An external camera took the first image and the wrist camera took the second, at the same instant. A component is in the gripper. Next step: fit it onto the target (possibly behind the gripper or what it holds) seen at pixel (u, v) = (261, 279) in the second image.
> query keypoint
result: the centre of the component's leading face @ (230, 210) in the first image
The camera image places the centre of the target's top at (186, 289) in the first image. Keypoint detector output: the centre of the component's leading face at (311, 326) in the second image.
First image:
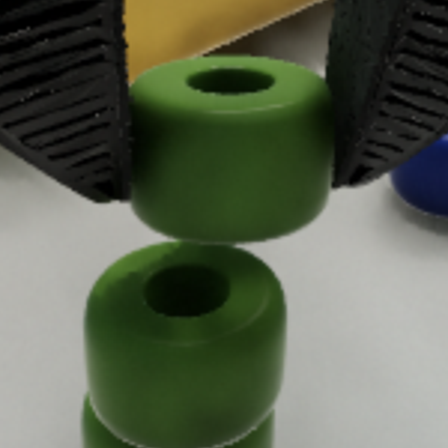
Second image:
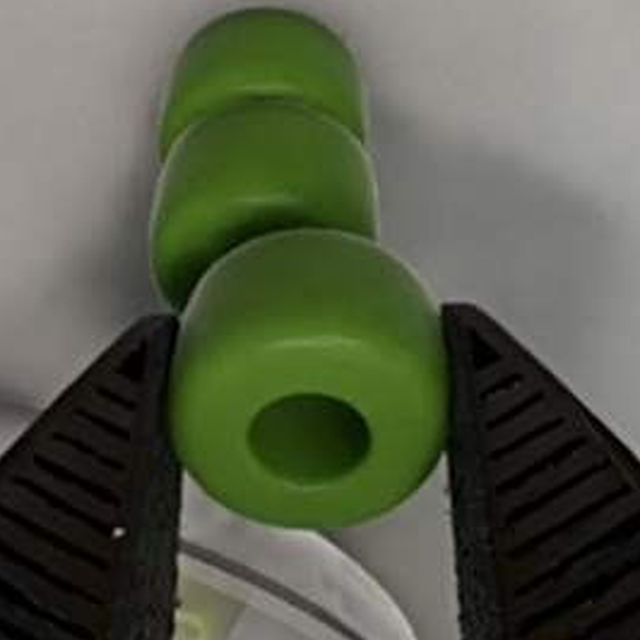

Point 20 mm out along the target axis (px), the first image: (185, 169)
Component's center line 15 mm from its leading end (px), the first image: (230, 108)
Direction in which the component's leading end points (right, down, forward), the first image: [-0.07, 0.95, 0.30]
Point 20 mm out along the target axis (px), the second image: (250, 412)
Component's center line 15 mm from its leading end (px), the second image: (309, 415)
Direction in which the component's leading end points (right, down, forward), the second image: [0.08, -0.44, 0.89]
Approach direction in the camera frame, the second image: [0.08, -0.62, 0.78]
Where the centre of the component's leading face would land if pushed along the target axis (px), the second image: (314, 259)
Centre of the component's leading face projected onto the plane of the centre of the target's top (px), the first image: (229, 271)
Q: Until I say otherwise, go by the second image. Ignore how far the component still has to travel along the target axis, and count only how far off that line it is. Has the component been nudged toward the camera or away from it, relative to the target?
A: Toward it
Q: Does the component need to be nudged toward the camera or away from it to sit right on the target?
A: Away from it
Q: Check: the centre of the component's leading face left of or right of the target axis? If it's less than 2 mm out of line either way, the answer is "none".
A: Right
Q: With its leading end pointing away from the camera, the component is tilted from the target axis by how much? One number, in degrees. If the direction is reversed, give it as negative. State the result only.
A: 12
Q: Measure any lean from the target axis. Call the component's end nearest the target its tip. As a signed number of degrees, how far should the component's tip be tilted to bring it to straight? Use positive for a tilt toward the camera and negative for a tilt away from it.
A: +12°
